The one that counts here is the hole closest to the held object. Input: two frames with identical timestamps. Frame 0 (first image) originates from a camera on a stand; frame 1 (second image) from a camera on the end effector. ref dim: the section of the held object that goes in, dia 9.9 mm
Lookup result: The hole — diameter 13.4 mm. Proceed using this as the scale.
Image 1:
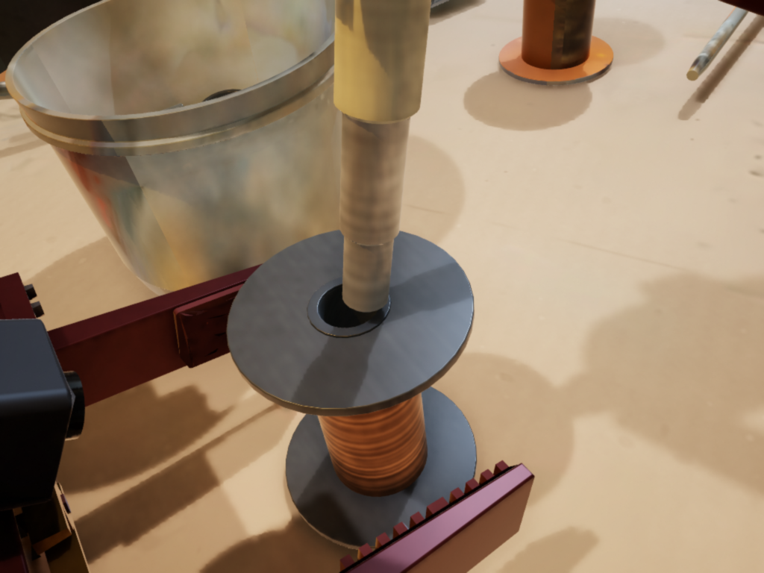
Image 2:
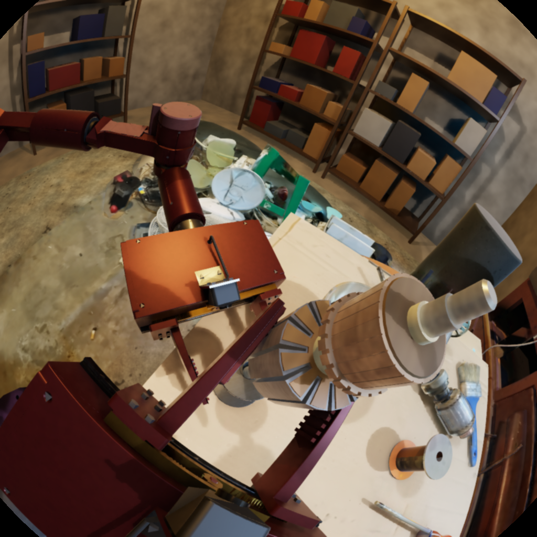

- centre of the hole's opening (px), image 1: (348, 304)
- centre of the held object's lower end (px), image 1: (365, 300)
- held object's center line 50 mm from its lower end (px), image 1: (378, 73)
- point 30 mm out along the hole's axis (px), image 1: (325, 195)
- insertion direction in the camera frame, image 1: [0.11, 0.71, 0.70]
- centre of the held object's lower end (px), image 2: (248, 372)
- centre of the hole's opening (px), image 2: (250, 369)
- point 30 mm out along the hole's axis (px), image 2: (259, 359)
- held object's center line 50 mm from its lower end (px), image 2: (269, 368)
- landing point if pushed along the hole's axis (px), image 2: (247, 373)
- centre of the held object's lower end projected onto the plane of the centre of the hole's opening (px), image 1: (366, 310)

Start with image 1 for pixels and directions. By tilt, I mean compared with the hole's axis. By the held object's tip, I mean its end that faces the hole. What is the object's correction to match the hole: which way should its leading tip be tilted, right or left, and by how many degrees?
Right, 11 degrees

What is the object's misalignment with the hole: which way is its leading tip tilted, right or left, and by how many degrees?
Left, 11 degrees

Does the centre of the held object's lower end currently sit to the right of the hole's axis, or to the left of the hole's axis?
right

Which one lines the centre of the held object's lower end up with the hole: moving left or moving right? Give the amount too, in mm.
left, 3.7 mm

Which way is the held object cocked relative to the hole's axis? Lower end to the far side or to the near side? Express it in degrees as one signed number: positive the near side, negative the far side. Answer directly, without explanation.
3

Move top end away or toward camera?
toward

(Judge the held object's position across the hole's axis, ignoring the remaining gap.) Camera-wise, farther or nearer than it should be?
Nearer

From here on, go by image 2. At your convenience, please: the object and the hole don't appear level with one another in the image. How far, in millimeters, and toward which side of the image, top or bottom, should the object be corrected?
Toward the top, 3.9 mm

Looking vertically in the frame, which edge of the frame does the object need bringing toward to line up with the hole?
The top edge

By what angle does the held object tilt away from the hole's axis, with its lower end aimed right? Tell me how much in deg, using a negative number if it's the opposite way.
-4
